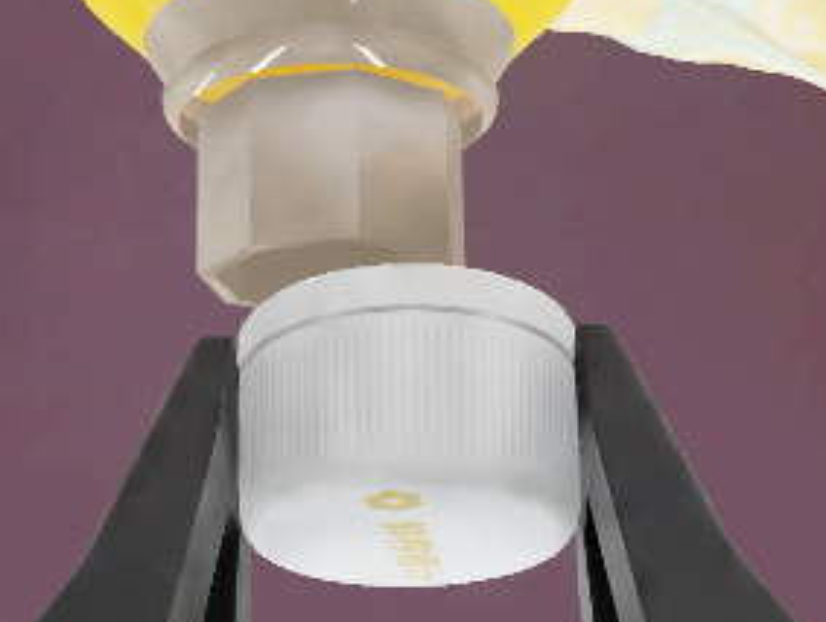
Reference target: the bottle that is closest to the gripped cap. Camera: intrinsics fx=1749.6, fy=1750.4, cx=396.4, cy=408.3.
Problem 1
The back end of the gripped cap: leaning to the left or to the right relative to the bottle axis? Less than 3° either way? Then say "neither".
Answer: neither
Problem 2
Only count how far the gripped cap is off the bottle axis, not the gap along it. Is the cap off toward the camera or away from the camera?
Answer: toward the camera
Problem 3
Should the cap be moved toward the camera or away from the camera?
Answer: away from the camera
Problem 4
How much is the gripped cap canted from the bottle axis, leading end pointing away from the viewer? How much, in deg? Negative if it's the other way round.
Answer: 11
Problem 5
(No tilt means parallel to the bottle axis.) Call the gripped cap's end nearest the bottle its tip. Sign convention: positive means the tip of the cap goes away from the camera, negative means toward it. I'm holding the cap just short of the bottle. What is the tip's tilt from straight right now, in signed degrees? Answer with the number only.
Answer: 11
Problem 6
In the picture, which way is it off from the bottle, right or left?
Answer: right
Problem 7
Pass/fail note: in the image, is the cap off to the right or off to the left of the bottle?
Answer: Off to the right
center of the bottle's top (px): [333, 279]
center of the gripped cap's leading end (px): [407, 342]
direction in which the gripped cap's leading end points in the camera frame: [-0.01, -0.92, 0.40]
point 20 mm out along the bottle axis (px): [335, 486]
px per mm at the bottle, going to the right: 10.5
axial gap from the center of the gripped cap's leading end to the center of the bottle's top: 7.3 mm
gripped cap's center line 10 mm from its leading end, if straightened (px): [409, 448]
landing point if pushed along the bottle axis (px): [405, 267]
